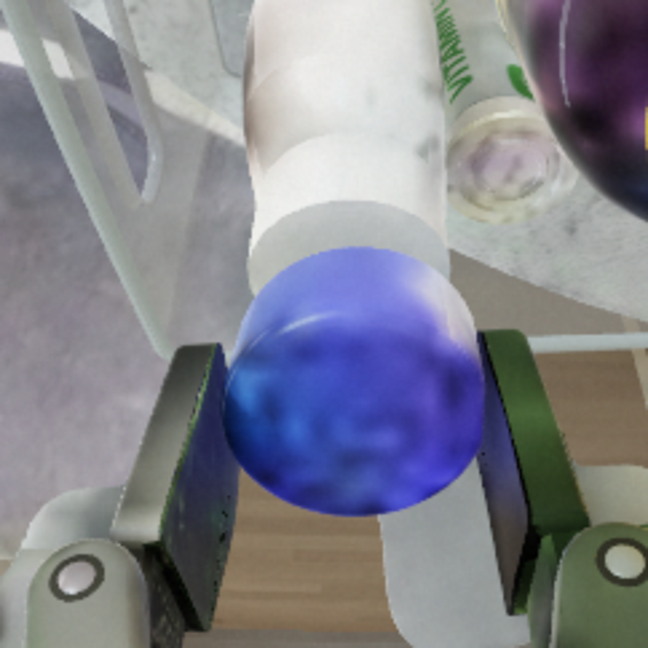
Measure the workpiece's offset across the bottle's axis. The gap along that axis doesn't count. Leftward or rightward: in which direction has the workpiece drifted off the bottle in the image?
Rightward

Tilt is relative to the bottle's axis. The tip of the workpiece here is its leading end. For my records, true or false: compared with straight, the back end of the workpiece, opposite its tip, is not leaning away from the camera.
True

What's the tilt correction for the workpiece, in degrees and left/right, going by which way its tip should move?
2° left
